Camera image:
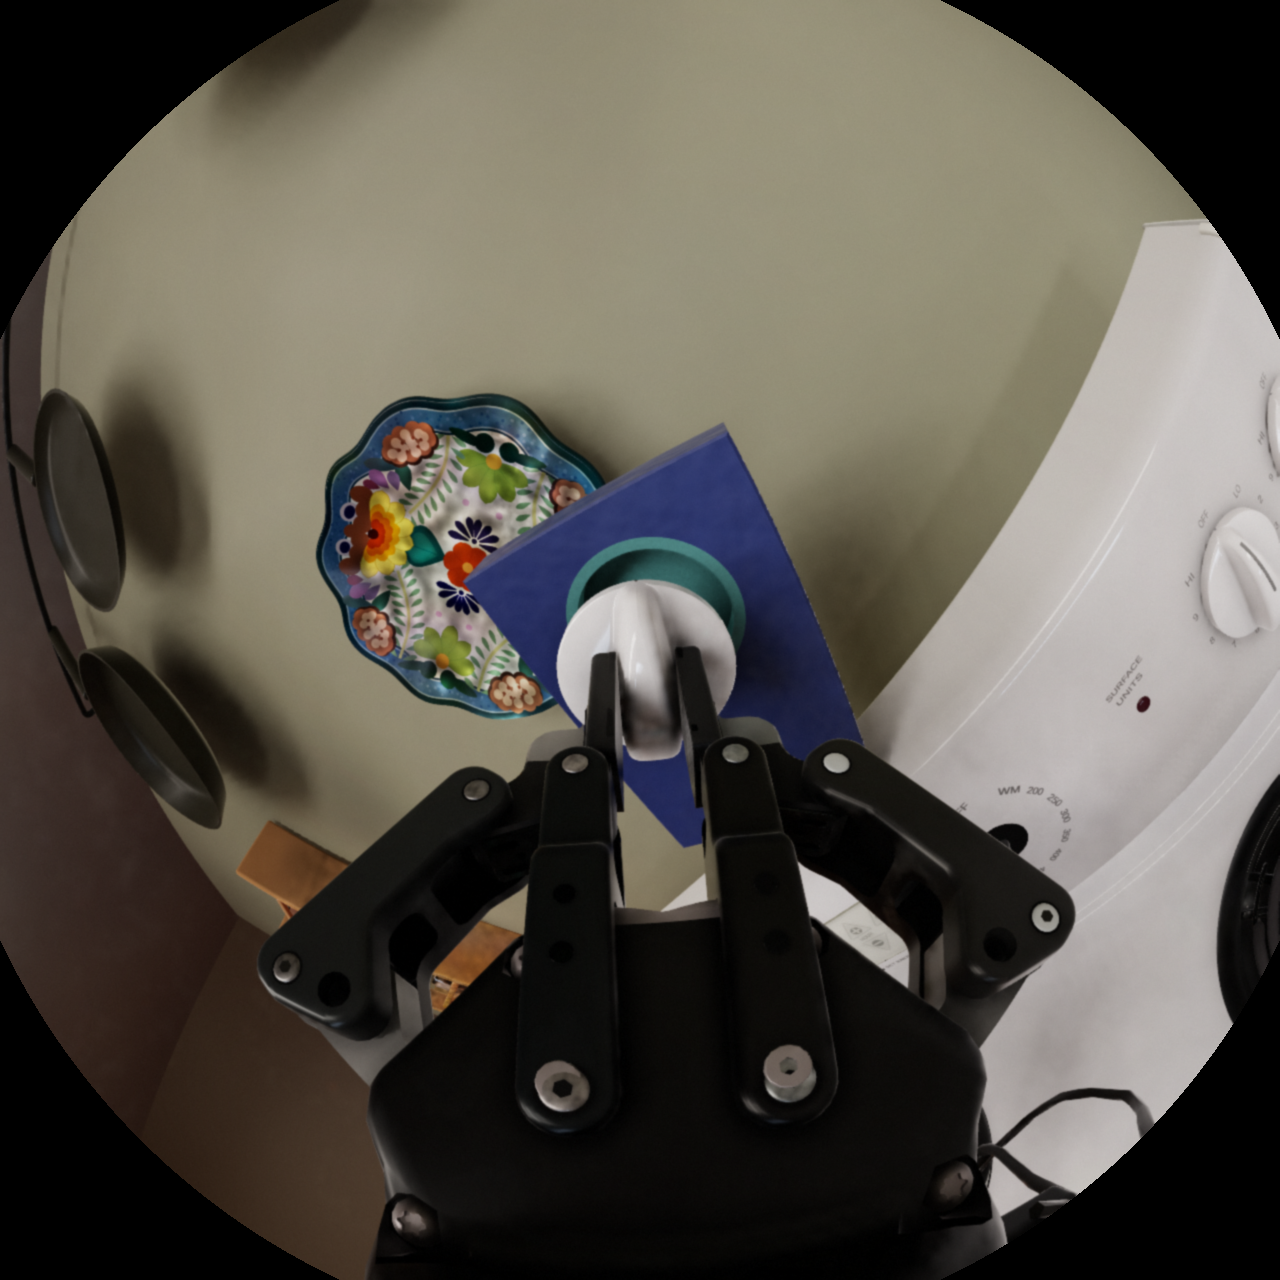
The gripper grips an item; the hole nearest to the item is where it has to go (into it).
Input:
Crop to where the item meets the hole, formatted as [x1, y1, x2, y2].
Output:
[500, 460, 840, 800]
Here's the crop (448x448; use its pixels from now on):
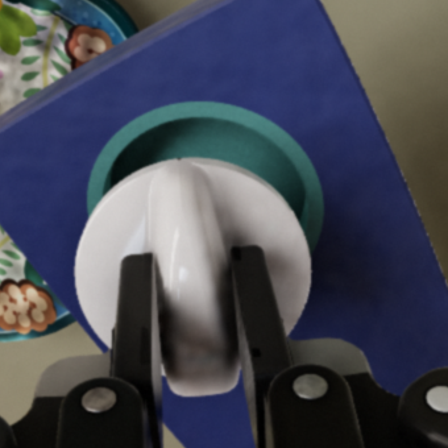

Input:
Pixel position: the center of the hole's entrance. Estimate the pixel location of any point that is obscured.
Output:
(203, 213)

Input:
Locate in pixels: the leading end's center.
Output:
(192, 269)

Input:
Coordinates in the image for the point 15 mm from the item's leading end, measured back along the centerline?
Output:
(193, 300)

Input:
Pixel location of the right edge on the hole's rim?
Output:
(305, 230)

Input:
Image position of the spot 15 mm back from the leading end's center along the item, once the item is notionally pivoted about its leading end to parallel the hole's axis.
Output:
(185, 312)

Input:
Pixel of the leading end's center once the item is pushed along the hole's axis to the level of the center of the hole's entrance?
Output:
(201, 214)

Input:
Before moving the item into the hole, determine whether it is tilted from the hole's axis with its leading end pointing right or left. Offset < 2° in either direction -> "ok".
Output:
left

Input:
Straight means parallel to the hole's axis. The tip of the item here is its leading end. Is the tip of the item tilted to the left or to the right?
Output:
The tip is tilted to the left.

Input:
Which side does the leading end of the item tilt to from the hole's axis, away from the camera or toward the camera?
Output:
away

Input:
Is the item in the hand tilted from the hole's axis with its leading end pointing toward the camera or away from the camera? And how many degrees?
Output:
12° away
